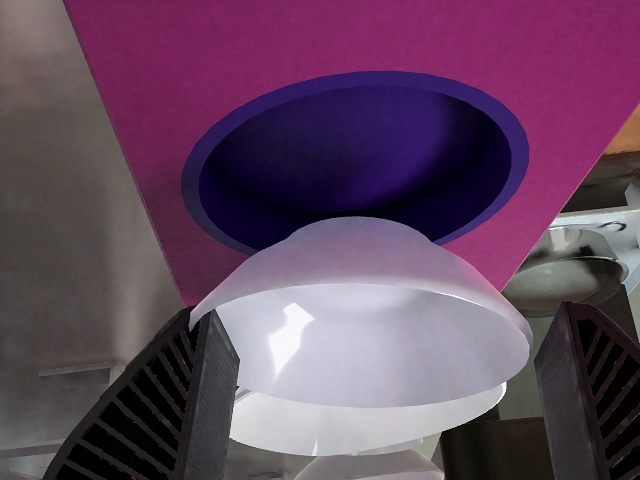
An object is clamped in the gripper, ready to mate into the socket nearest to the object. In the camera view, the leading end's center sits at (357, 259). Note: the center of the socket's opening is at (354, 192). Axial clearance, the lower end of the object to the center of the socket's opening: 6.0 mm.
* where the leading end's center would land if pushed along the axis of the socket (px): (355, 236)
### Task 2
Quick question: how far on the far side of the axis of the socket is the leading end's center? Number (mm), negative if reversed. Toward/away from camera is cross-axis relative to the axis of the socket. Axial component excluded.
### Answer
19.0
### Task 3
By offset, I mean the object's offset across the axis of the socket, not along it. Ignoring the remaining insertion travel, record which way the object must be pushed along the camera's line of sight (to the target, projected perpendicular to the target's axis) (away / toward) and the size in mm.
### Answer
Toward, 19.0 mm
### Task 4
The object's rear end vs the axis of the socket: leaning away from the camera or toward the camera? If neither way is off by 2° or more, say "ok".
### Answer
toward
